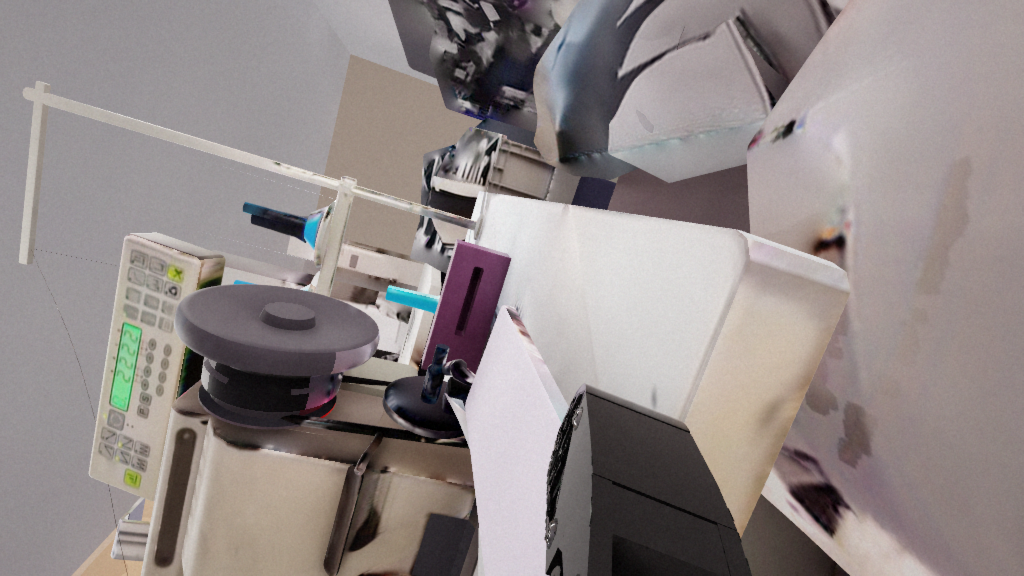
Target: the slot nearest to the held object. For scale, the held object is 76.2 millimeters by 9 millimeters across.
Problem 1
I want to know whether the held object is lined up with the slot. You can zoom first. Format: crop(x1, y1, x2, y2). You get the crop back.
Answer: crop(210, 46, 740, 576)
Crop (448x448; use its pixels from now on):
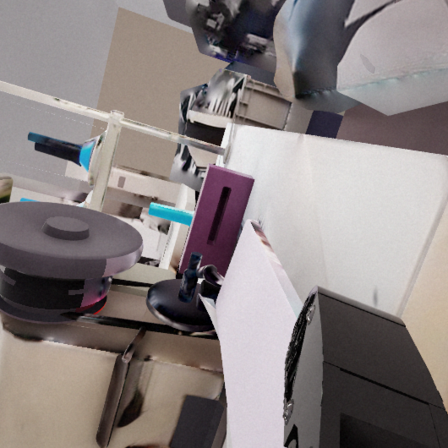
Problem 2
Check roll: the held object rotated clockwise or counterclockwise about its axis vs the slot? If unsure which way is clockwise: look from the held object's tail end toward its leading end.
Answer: Clockwise
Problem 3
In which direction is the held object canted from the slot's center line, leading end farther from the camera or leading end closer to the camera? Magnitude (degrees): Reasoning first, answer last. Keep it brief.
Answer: Leading end at (235, 262)
50 mm back along its center line: (244, 294)
If it were straight, that would be at (244, 291)
The difference has a component of 2.9 px farther from the camera
At about 1.39 px/mm, that's 2.9 / 1.39 = 2.1 mm
Its tail end leans asin(2.1 / 50) = 2° that way, so its leading end points closer to the camera
Final answer: Closer, 2°
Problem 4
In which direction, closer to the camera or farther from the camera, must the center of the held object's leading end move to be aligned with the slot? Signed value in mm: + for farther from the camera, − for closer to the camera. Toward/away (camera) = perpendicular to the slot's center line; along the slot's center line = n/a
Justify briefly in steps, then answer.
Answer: Leading end at (235, 262), slot at (218, 216)
Gap along the axis ≈ 179.2 mm
Pushed straight in, it lands at (220, 207)
Its miss has a component of 8.8 px closer to the camera
Scale that way ≈ 0.77 px/mm
Offset = 8.8 / 0.77 = 11.4 mm
Final answer: 11.4
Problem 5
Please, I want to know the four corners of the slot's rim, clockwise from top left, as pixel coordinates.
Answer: (223, 185), (231, 188), (214, 246), (206, 244)
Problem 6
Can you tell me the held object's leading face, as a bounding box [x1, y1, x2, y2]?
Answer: [215, 218, 256, 303]
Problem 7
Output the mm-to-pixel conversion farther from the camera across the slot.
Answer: 0.8
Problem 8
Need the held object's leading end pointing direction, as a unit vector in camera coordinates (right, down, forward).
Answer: [-0.17, -0.27, 0.95]
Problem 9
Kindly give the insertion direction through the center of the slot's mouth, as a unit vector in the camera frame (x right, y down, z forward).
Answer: [-0.16, -0.23, 0.96]
